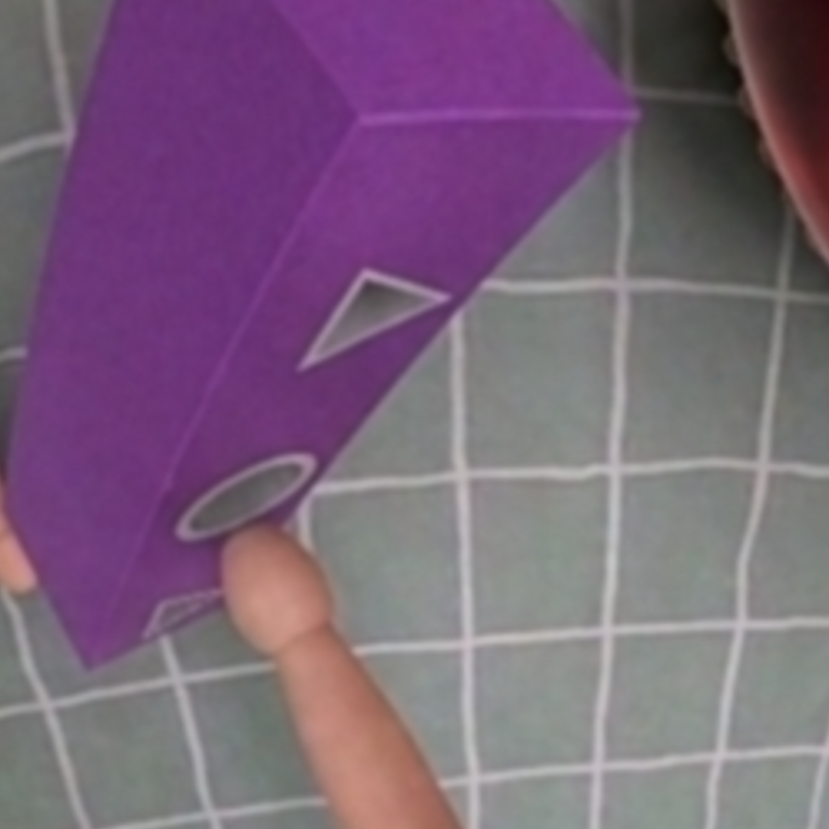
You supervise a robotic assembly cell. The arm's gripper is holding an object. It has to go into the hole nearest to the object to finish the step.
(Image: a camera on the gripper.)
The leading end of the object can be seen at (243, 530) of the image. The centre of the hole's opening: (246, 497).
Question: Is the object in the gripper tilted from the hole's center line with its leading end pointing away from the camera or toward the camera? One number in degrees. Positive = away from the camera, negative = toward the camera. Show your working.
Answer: If it were straight, the object would be seen about 74° from end-on
It's seen about 69° from end-on
Its back end leans 74 - 69 = 5° toward the camera, so its leading end points away from the camera
Final answer: 5
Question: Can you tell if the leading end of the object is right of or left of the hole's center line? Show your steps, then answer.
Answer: Leading end at (243, 530), hole at (246, 497)
Gap along the axis ≈ 4.3 mm
Pushed straight in, it lands at (230, 506)
Its miss has a component of 18.2 px left
Scale that way ≈ 7.08 px/mm
Offset = 18.2 / 7.08 = 2.6 mm
Final answer: Left
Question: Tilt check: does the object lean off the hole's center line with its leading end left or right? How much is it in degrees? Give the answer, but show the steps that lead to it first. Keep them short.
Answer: Leading end at (243, 530)
30 mm back along its center line: (338, 709)
If it were straight, that would be at (343, 709)
The difference has a component of 3.9 px left
At about 7.23 px/mm, that's 3.9 / 7.23 = 0.5 mm
Its back end leans asin(0.5 / 30) = 1° that way, so its leading end points right
Final answer: Right, 1 degree
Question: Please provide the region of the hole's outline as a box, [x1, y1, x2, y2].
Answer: [189, 462, 302, 531]
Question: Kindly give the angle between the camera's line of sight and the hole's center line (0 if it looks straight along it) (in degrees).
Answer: 73 degrees
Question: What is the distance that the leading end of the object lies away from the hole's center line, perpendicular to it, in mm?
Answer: 2.6 mm
